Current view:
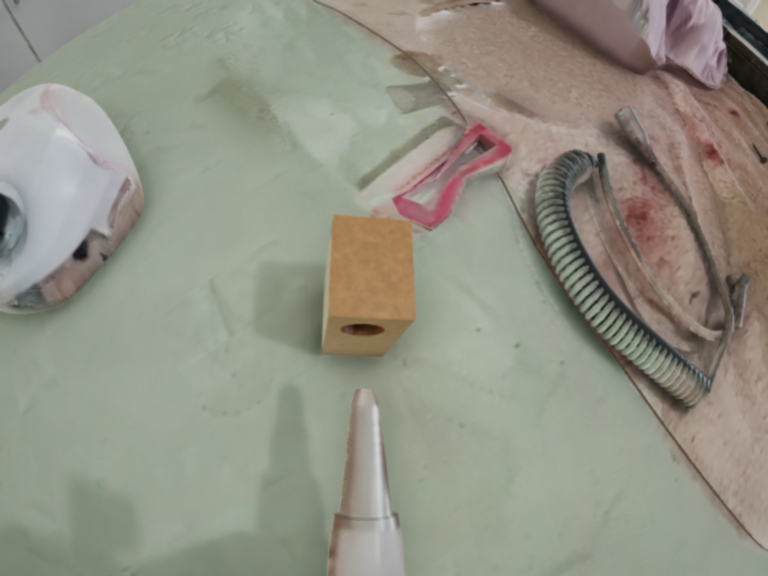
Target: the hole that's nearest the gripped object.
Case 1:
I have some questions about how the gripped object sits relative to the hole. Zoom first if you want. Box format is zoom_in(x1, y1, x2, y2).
zoom_in(170, 270, 450, 550)
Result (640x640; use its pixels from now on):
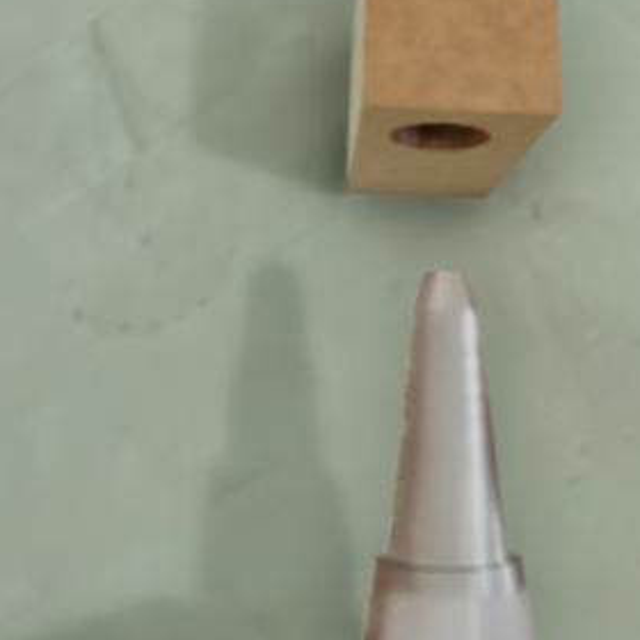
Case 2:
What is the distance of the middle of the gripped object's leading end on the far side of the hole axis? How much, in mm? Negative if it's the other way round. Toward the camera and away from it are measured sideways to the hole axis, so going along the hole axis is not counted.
-2.8
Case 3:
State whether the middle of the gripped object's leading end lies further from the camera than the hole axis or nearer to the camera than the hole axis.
nearer
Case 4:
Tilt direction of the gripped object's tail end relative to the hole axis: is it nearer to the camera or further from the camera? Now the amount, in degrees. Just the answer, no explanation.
further, 1 degree
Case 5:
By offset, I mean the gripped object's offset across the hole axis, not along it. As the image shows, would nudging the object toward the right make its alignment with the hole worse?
Yes
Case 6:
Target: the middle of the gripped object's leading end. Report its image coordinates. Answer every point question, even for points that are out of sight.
[445, 273]
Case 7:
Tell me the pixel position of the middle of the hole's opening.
[439, 137]
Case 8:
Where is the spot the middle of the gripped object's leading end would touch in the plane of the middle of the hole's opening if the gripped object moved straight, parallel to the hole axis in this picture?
[445, 131]
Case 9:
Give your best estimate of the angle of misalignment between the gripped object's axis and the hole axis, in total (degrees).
1 degree
